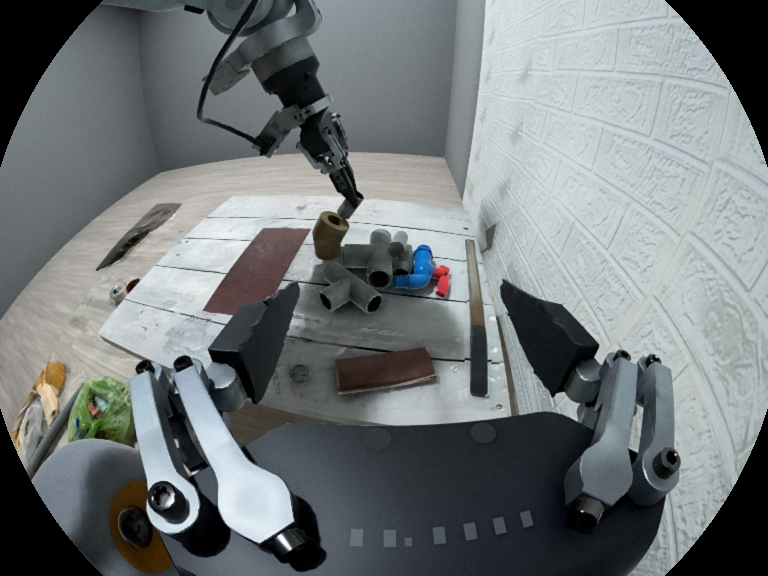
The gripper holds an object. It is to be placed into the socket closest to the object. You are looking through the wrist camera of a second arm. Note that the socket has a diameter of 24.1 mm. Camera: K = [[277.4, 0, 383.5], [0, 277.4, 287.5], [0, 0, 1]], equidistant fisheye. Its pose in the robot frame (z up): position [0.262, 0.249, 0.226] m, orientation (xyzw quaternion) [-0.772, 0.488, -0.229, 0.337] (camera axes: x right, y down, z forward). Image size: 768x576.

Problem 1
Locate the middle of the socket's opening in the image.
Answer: (335, 220)
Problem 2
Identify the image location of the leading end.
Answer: (343, 214)
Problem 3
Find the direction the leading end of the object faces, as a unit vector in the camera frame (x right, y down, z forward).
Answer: [-0.59, 0.59, 0.55]
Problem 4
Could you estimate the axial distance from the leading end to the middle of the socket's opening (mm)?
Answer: 8 mm
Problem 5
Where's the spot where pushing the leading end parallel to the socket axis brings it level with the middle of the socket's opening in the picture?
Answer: (340, 218)
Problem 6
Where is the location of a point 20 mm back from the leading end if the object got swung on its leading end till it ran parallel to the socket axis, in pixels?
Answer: (349, 203)
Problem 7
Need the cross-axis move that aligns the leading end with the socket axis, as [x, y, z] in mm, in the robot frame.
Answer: [-13.6, 0.3, 3.7]
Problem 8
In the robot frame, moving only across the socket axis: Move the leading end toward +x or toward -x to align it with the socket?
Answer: -x
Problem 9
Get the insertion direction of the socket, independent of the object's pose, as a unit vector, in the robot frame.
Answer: [-0.23, 0.43, -0.87]
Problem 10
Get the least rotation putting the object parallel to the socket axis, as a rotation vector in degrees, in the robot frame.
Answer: [-6, -1, 1]
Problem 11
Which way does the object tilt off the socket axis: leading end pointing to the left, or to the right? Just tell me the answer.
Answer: Left
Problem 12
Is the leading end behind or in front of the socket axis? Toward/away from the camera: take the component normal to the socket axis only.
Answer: Behind
